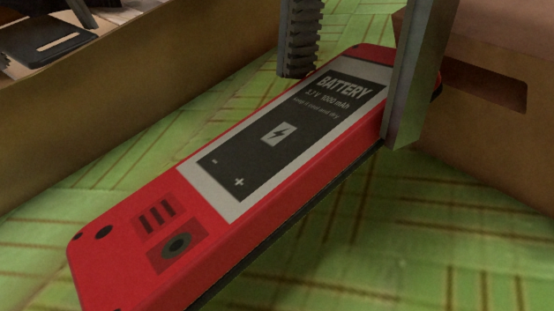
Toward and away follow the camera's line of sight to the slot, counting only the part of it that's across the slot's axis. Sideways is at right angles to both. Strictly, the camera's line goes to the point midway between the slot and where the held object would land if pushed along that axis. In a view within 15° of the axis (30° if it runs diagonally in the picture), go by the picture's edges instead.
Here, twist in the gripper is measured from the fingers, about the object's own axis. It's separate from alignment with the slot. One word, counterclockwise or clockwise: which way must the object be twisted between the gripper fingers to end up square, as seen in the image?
clockwise

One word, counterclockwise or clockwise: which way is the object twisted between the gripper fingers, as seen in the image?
counterclockwise

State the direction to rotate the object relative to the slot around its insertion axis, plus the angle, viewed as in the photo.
clockwise, 8.9°

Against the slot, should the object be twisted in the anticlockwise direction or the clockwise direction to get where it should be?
clockwise

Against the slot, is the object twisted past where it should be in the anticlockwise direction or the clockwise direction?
anticlockwise

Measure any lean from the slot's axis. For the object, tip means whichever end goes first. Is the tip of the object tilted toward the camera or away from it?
toward

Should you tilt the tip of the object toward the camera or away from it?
away

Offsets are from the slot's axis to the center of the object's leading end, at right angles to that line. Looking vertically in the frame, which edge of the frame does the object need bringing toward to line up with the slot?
The bottom edge

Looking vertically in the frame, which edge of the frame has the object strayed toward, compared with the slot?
The top edge

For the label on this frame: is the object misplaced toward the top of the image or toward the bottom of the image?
Top

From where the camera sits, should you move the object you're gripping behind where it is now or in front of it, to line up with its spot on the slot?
In front
